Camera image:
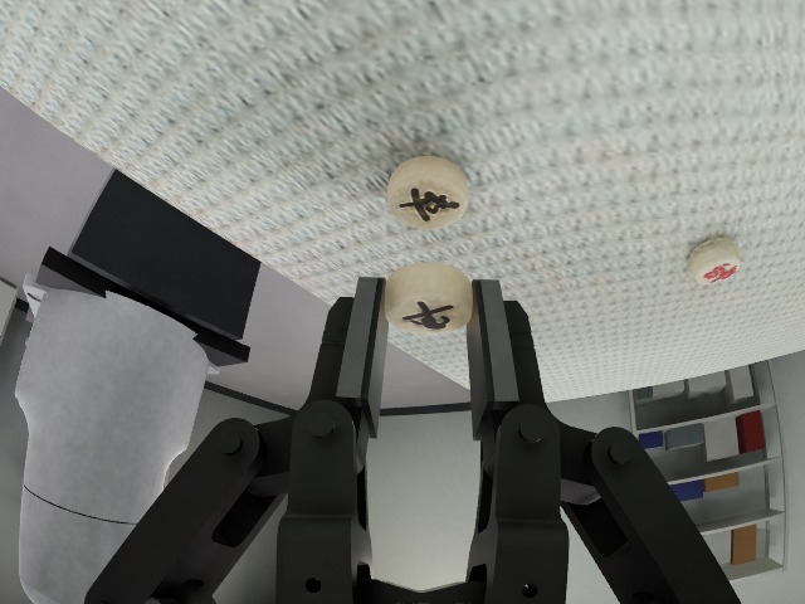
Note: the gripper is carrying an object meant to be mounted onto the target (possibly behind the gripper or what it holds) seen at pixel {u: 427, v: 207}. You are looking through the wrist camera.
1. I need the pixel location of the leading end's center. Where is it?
[428, 283]
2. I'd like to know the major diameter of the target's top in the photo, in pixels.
78
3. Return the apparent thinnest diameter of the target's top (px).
51
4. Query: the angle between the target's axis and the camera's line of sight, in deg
49
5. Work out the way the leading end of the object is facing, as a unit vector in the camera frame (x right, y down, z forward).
[0.04, -0.88, 0.47]
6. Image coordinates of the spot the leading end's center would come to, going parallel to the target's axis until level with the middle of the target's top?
[429, 220]
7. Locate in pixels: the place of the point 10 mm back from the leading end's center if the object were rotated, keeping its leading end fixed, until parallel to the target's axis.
[427, 316]
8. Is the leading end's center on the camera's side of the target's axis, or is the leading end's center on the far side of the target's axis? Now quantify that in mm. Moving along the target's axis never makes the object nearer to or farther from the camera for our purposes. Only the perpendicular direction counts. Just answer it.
6.4 mm to the far side
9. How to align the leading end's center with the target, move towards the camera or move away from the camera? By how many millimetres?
6.4 mm towards
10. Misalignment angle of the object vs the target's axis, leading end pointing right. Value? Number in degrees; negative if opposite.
-1
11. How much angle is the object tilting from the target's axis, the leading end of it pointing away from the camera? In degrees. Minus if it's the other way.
1
